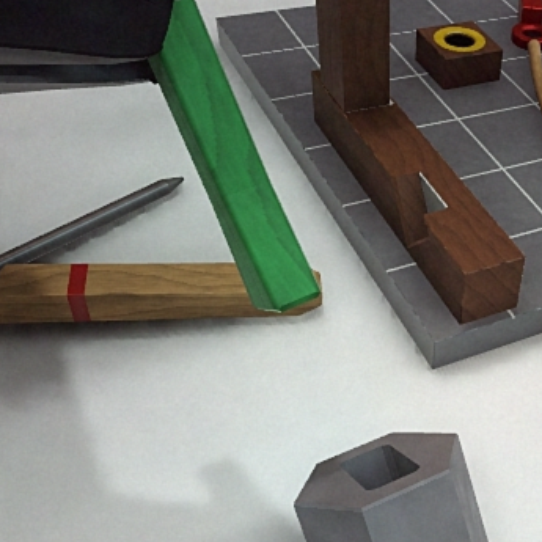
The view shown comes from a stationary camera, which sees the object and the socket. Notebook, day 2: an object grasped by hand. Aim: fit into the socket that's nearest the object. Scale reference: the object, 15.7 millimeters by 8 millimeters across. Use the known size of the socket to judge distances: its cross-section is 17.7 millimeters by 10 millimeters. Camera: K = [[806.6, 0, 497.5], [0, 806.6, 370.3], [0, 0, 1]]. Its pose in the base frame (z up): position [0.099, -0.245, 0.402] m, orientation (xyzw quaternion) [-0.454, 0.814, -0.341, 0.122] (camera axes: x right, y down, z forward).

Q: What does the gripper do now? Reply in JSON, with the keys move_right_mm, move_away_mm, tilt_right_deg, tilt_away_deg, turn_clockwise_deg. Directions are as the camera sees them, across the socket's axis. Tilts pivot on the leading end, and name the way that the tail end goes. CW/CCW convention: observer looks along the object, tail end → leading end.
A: {"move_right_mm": 5.8, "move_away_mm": 0.6, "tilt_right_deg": 5, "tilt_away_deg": -2, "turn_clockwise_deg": 3}

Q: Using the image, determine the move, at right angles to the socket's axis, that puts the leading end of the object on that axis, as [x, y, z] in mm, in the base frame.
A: [-0.8, -5.8, 0.6]

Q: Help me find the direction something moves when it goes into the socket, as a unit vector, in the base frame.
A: [-0.59, 0.00, -0.81]

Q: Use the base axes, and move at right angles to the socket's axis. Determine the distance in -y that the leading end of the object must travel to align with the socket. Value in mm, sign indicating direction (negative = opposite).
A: 5.8

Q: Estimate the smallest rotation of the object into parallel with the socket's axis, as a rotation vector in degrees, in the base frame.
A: [3, -3, -2]

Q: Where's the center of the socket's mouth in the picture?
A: [378, 466]

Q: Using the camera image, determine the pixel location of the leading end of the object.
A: [288, 303]

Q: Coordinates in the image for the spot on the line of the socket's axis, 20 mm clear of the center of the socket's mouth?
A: [344, 360]

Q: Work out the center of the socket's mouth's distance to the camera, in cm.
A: 14.4 cm

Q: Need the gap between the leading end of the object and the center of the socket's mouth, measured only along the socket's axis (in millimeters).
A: 31.9 mm

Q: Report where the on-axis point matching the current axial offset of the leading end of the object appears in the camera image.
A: [323, 292]

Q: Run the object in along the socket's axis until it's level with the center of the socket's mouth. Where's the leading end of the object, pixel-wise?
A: [346, 478]

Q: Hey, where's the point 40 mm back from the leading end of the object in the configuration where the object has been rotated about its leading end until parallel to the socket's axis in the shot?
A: [201, 45]
